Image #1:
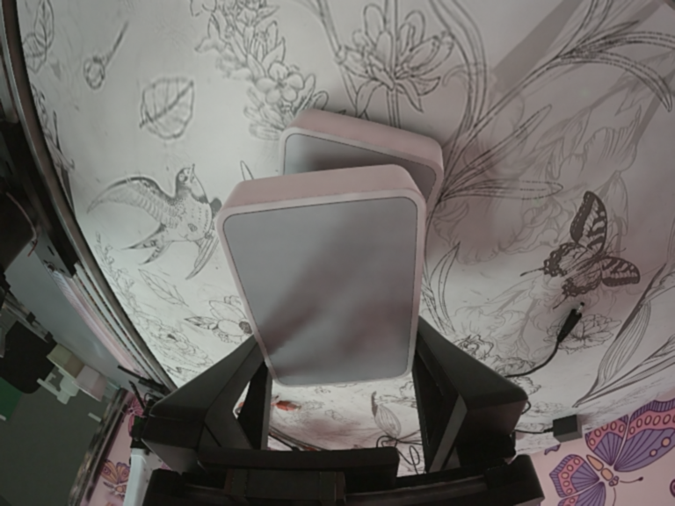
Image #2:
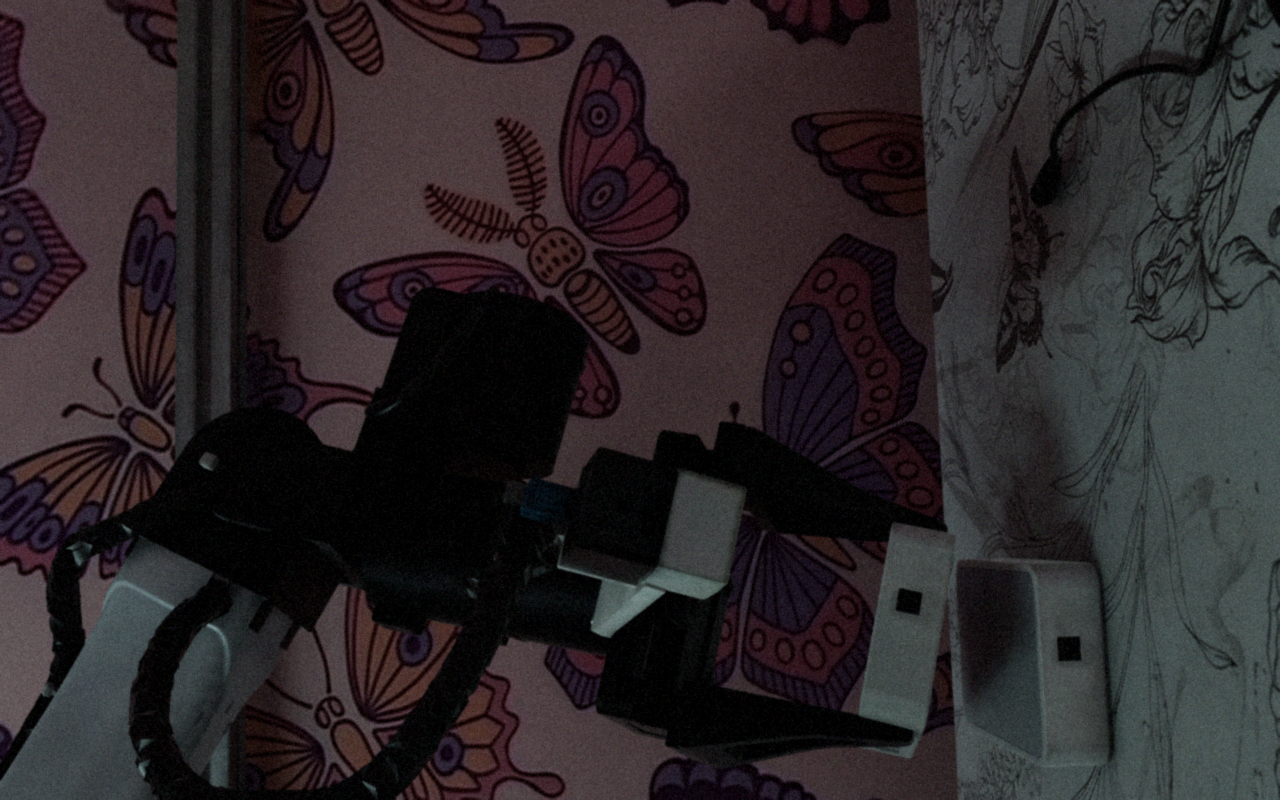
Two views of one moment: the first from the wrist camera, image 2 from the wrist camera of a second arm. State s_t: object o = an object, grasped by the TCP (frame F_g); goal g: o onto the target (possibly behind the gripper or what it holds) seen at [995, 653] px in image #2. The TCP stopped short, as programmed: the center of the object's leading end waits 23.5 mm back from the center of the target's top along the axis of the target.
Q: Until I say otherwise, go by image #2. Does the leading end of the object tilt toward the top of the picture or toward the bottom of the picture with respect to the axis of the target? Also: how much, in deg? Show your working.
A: Leading end at (934, 654)
20 mm back along its center line: (879, 642)
If it were straight, that would be at (879, 655)
The difference has a component of 13.1 px toward the top of the picture
At about 2.79 px/mm, that's 13.1 / 2.79 = 4.7 mm
Its back end leans asin(4.7 / 20) = 14° that way, so its leading end points toward the bottom of the picture
Final answer: down, 14°
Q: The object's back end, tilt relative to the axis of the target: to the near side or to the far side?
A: far side
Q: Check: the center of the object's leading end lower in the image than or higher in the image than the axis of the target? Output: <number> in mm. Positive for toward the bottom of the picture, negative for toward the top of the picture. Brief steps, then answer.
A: Leading end at (934, 654), target at (995, 653)
Gap along the axis ≈ 23.5 mm
Pushed straight on, it lands at (998, 652)
Its miss has a component of 0.7 px toward the top of the picture
Scale that way ≈ 2.8 px/mm
Offset = 0.7 / 2.8 = 0.2 mm
Final answer: -0.2
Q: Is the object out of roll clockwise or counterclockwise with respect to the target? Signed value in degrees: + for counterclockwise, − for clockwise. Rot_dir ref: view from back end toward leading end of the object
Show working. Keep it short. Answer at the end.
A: Across its leading end, its midline runs from (919, 745) to (948, 566)
Matched to the target, that would run from (918, 745) to (949, 563)
So it's rolled about 15° counterclockwise
Final answer: 15
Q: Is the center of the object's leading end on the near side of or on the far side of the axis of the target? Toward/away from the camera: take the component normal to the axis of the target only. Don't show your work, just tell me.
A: near side
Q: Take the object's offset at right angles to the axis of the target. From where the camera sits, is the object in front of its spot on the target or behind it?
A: in front
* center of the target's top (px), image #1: (343, 235)
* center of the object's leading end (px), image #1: (331, 278)
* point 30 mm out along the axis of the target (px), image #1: (327, 283)
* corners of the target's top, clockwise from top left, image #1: (278, 122), (450, 165), (385, 310), (274, 280)
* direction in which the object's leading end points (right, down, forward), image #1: [-0.03, -0.57, 0.82]
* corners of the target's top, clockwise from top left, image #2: (954, 557), (1034, 563), (1047, 773), (962, 726)
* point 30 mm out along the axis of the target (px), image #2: (914, 655)
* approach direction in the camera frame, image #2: [1.00, -0.02, 0.02]
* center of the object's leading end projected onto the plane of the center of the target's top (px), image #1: (343, 241)
